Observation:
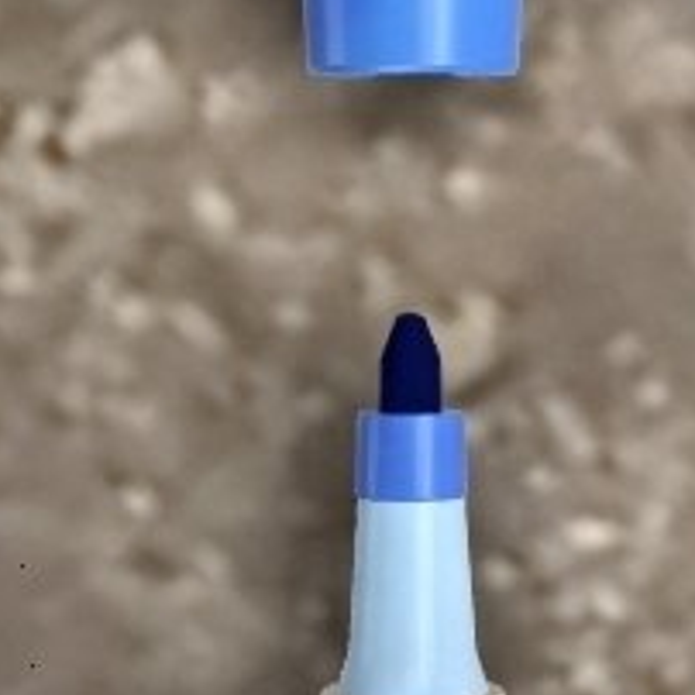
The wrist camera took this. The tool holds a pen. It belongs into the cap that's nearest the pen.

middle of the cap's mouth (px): x=413, y=75
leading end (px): x=410, y=311
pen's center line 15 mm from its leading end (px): x=411, y=522
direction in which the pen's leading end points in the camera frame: [0.00, -0.99, -0.13]
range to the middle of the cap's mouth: 14.5 cm
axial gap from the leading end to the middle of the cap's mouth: 16.3 mm
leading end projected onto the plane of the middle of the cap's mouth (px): x=408, y=74
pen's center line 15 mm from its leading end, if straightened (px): x=412, y=519

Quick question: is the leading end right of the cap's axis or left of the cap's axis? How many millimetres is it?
0.4 mm left

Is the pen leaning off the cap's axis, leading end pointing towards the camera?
no
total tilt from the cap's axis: 5°
